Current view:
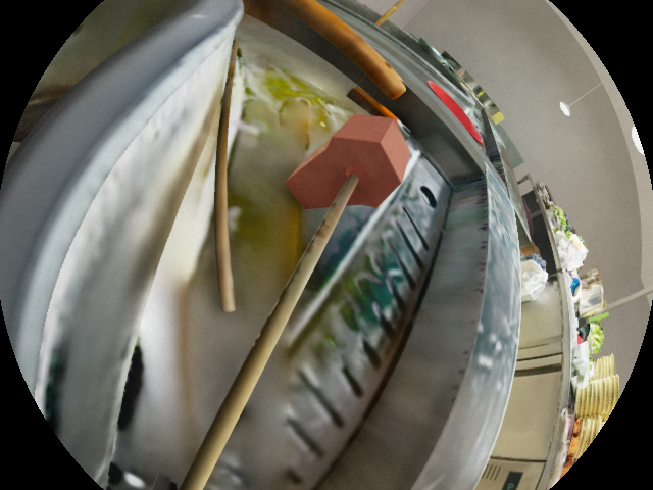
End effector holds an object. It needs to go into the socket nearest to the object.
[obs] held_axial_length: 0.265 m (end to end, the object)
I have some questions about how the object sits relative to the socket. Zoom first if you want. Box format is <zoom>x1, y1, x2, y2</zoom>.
<zoom>290, 120, 400, 230</zoom>
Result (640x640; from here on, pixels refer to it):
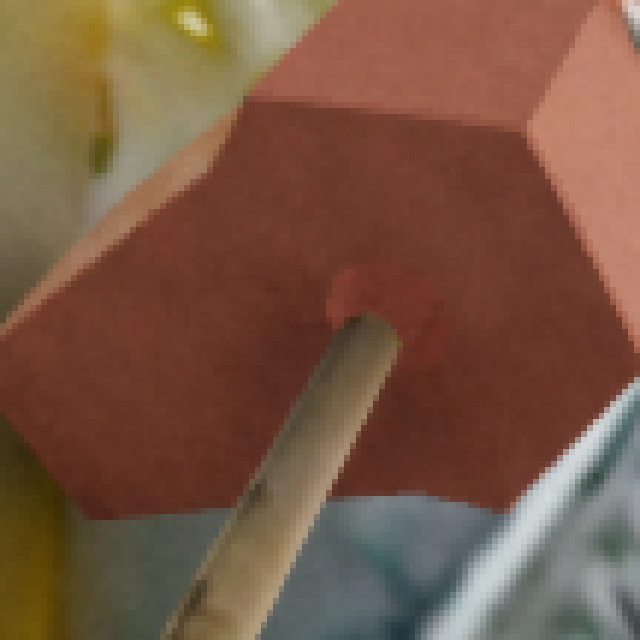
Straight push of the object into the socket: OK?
Yes. It's lined up and straight, so slide it straight in.
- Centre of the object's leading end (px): [373, 332]
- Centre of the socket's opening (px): [388, 317]
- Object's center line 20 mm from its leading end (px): [279, 507]
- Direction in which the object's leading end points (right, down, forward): [0.38, -0.75, 0.54]
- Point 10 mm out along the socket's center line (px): [343, 394]
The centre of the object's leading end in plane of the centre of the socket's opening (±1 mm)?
Yes
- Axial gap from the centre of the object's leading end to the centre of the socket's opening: 1 mm
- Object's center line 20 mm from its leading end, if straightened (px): [274, 501]
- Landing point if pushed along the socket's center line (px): [375, 329]
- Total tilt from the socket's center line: 1 degree
